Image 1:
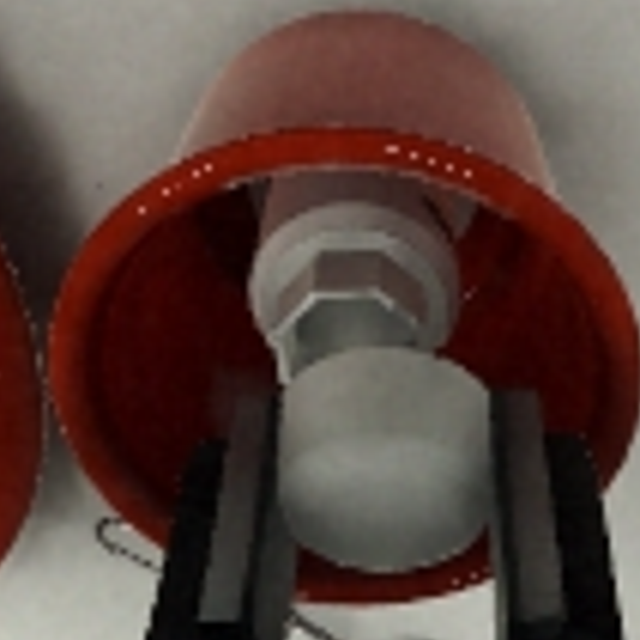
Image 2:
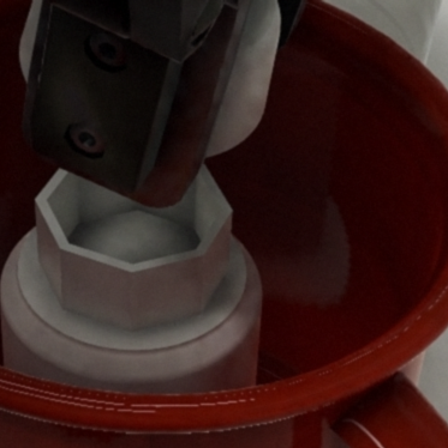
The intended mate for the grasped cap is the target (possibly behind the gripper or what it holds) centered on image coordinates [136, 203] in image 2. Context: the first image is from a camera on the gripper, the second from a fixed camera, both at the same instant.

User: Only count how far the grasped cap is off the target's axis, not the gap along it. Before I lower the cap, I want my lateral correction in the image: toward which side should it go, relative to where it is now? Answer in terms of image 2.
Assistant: The left.
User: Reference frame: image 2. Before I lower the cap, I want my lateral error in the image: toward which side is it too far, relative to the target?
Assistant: The right.
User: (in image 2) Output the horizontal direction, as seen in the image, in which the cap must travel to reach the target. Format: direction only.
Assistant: left
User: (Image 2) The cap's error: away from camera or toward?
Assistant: Away from the camera.
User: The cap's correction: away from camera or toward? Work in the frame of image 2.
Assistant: Toward the camera.
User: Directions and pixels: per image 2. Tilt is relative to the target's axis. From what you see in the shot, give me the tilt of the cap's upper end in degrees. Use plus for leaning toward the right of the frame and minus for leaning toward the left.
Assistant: 9°
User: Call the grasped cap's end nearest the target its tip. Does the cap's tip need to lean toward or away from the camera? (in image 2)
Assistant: It needs to lean toward the camera.
